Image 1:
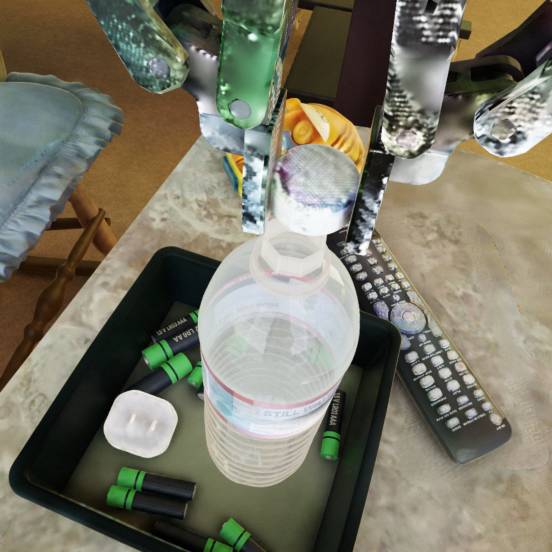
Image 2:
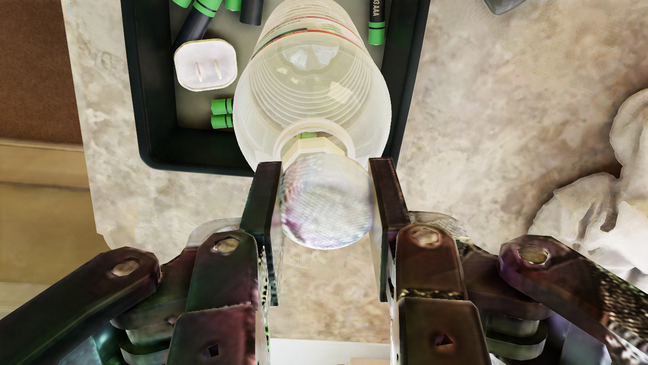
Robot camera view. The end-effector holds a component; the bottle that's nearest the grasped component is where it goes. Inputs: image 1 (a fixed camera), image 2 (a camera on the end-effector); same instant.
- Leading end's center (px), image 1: (312, 198)
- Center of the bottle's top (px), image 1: (295, 236)
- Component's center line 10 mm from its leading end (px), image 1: (315, 177)
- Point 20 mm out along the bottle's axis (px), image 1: (303, 191)
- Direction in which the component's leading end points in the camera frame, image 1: [-0.03, 0.47, 0.88]
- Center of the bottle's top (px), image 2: (314, 177)
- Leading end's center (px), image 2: (325, 191)
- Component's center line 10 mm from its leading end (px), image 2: (326, 216)
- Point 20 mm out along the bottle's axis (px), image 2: (316, 212)
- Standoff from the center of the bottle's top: 14.7 mm
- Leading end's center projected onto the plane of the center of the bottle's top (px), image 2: (323, 167)
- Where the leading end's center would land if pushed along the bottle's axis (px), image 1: (305, 231)
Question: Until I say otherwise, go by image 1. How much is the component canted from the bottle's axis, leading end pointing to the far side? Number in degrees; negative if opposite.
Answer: 10
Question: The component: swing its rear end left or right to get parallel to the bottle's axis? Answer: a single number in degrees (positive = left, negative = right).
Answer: -2
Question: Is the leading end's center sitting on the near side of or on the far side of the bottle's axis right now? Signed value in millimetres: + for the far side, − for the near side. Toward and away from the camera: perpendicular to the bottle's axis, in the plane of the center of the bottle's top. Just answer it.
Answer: 3.3
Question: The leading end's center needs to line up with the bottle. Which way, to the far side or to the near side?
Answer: Near side
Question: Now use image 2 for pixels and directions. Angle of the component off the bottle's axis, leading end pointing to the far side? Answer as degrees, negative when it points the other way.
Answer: -10
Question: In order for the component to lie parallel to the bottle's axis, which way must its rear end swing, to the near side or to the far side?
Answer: Near side
